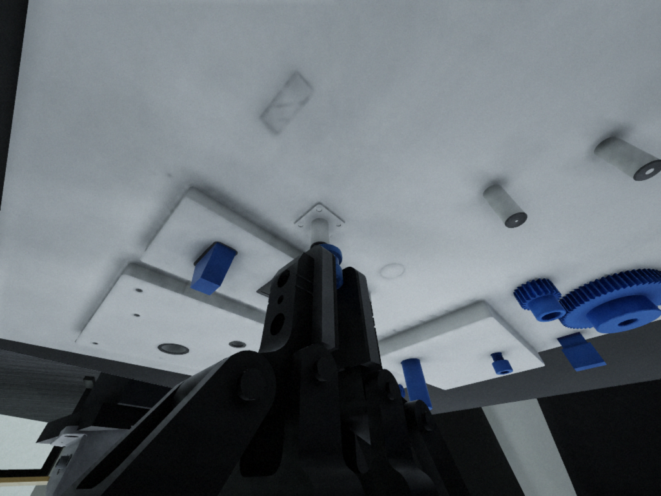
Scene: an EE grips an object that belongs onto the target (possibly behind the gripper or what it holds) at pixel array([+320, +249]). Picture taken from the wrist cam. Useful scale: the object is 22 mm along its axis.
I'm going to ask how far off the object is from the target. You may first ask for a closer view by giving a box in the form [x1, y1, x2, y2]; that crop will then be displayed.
[260, 200, 360, 300]
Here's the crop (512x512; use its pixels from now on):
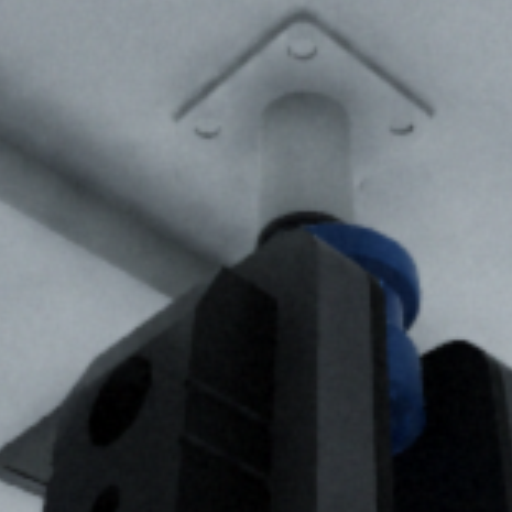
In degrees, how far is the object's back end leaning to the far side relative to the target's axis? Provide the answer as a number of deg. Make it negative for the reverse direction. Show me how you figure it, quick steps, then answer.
Leading end at (332, 278)
10 mm back along its center line: (335, 373)
If it were straight, that would be at (336, 373)
The difference has a component of 0.0 px to the near side
At about 7.81 px/mm, that's 0.0 / 7.81 = 0.0 mm
Its back end leans asin(0.0 / 10) = 0° that way
Answer: 0
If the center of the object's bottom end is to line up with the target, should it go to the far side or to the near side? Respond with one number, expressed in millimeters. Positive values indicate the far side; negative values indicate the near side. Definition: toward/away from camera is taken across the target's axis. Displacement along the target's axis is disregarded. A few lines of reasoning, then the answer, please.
Leading end at (332, 278), target at (306, 251)
Gap along the axis ≈ 0.4 mm
Pushed straight on, it lands at (332, 274)
Its miss has a component of 23.8 px to the far side
Scale that way ≈ 8.12 px/mm
Offset = 23.8 / 8.12 = 2.9 mm
Answer: -2.9
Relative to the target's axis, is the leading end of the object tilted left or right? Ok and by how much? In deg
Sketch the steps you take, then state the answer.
Leading end at (332, 278)
10 mm back along its center line: (335, 373)
If it were straight, that would be at (336, 373)
The difference has a component of 1.1 px left
At about 12.76 px/mm, that's 1.1 / 12.76 = 0.1 mm
Its back end leans asin(0.1 / 10) = 1° that way, so its leading end points right
Answer: right, 1°
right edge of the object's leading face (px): (418, 276)
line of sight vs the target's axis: 47°
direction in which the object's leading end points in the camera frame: [-0.03, -0.73, 0.68]
